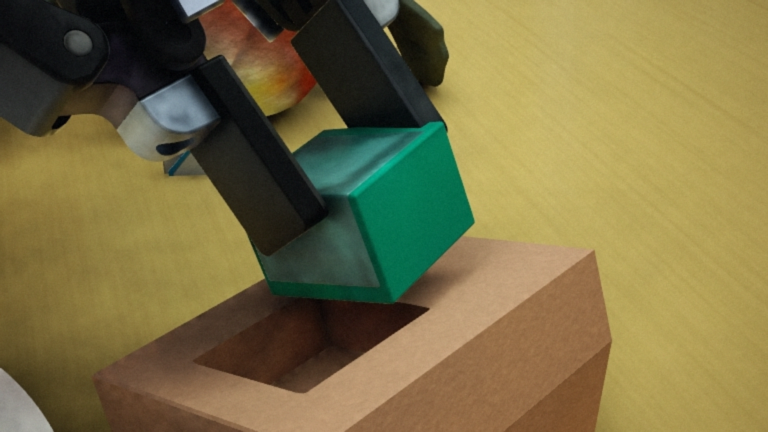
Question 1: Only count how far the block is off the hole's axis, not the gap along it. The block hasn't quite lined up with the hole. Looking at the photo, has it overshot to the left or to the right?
It has overshot to the right.

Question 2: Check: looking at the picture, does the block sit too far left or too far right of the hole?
Too far right

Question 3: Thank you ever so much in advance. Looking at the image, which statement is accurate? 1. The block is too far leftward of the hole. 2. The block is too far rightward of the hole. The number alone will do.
2

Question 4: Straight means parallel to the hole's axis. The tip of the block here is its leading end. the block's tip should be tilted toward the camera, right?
yes

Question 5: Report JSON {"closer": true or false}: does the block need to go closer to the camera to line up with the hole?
{"closer": true}

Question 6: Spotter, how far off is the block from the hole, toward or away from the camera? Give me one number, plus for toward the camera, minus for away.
-11.8 mm

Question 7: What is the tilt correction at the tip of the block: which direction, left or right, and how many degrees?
Left, 5°

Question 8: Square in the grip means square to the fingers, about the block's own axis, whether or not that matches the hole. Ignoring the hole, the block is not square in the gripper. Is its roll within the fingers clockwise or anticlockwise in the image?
Anticlockwise

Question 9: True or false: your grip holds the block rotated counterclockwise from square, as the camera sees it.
True

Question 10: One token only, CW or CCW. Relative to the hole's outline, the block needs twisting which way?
CW

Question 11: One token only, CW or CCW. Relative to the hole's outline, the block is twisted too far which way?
CCW

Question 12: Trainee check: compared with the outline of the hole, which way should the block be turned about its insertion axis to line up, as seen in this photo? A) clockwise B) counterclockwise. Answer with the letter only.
A
